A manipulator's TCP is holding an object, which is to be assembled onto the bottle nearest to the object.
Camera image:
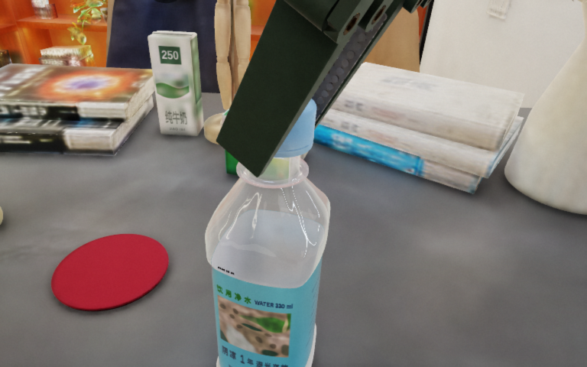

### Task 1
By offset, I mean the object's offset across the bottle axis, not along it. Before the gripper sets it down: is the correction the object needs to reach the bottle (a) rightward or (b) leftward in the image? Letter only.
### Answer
b
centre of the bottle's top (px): [272, 166]
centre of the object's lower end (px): [277, 141]
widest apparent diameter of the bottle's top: 73 px
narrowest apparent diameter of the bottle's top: 35 px
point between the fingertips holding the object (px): [268, 135]
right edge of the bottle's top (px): [309, 167]
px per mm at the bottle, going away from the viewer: 1.0
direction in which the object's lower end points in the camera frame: [-0.09, 0.84, 0.54]
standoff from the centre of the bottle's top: 14 mm
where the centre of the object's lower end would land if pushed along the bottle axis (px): [276, 168]
